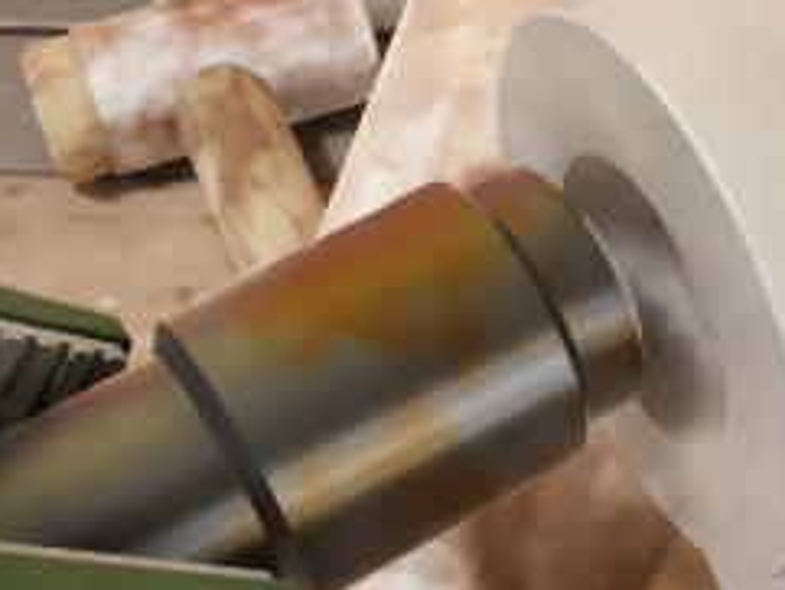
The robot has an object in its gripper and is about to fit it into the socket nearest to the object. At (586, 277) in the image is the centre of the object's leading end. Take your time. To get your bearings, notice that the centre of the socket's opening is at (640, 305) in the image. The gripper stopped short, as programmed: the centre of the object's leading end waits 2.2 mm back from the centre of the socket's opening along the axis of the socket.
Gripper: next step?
Swing the object's back end 4° up in the image, pivoting on its leading end. Shift the object 5 mm down in the image and 6 mm closer to the camera. Then slide it straight in.
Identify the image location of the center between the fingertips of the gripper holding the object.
(136, 536)
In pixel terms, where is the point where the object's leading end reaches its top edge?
(528, 167)
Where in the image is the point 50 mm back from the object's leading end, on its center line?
(184, 493)
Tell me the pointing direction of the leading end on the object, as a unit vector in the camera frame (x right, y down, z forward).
[0.84, -0.48, 0.26]
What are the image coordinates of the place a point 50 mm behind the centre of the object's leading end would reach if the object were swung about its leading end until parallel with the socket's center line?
(168, 462)
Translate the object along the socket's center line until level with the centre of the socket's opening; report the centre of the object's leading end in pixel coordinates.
(603, 269)
